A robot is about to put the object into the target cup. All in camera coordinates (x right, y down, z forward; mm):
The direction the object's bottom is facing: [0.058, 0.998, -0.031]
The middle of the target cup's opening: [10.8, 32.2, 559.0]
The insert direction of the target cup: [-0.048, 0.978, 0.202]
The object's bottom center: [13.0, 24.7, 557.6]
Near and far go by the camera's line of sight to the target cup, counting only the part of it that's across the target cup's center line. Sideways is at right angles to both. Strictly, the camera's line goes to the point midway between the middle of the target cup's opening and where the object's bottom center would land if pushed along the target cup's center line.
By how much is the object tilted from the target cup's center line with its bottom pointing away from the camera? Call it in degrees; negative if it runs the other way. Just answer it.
-13

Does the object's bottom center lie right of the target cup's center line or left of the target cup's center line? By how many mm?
1.9 mm right

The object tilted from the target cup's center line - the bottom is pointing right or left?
right

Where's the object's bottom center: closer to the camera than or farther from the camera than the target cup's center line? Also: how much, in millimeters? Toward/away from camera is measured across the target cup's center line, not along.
0.2 mm farther
